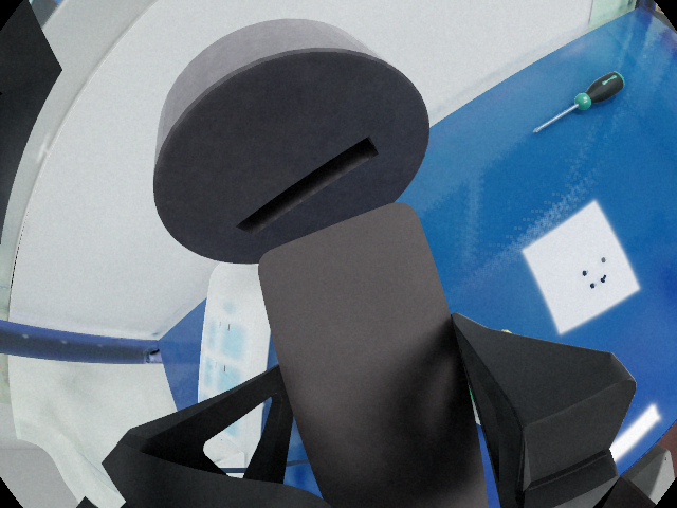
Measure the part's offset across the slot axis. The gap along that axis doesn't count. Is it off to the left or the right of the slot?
right
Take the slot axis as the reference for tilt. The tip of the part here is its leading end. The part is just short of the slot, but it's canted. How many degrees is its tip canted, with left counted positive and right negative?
-9°
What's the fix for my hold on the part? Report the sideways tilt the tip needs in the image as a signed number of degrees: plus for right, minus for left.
-9°
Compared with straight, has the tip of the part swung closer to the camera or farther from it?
closer
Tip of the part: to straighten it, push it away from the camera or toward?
Away
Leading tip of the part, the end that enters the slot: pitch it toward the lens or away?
Away
